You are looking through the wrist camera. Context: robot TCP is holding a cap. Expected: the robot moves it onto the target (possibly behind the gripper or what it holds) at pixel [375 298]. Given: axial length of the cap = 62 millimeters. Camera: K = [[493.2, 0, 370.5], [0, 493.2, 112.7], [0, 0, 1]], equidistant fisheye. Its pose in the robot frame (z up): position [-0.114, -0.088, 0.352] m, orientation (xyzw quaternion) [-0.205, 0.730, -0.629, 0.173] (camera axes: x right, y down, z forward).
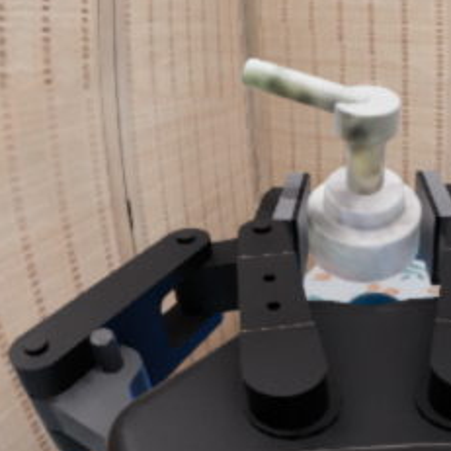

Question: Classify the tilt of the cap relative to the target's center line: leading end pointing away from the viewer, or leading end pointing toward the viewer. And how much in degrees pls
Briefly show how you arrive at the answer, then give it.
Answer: If it were straight, the cap would be seen about 66° from end-on
It's seen about 46° from end-on
Its rear end leans 66 - 46 = 20° toward the viewer, so its leading end points away from the viewer
So: 20° away

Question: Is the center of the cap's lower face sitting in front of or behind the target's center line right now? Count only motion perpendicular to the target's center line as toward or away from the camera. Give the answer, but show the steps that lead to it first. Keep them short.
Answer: Leading end at [363, 243], target at [375, 298]
Gap along the axis ≈ 19.4 mm
Pushed straight on, it lands at [363, 294]
Its miss has a component of 3.8 px away from the viewer
Scale that way ≈ 1.44 px/mm
Offset = 3.8 / 1.44 = 2.6 mm
So: Behind

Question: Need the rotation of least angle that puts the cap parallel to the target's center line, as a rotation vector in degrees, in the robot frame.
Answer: [16, 12, 0]

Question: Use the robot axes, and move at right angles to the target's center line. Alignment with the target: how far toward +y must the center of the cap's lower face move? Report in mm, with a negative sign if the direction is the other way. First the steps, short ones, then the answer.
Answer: Move to the right ≈ 4.2 mm, along [-0.86, -0.52, 0.00]
Move away from the viewer ≈ -2.6 mm, along [0.52, -0.86, 0.00]
y: 4.2 × -0.52 + -2.6 × -0.86 = 0.1 mm
So: 0.1

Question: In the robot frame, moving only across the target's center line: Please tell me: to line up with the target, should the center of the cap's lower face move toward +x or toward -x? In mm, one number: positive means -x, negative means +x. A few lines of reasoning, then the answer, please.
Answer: Move to the right ≈ 4.2 mm, along [-0.86, -0.52, 0.00]
Move away from the viewer ≈ -2.6 mm, along [0.52, -0.86, 0.00]
x: 4.2 × -0.86 + -2.6 × 0.52 = -5.0 mm
So: 5.0

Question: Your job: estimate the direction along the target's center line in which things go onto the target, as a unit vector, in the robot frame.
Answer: [0.00, 0.00, -1.00]

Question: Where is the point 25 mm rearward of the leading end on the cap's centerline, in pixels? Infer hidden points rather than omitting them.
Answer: [364, 183]

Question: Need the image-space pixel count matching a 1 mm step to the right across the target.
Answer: 3.0

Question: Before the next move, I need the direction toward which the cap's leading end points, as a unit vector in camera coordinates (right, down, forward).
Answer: [-0.03, 0.88, 0.48]

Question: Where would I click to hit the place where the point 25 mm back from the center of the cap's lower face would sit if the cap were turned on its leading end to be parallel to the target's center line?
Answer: [363, 170]
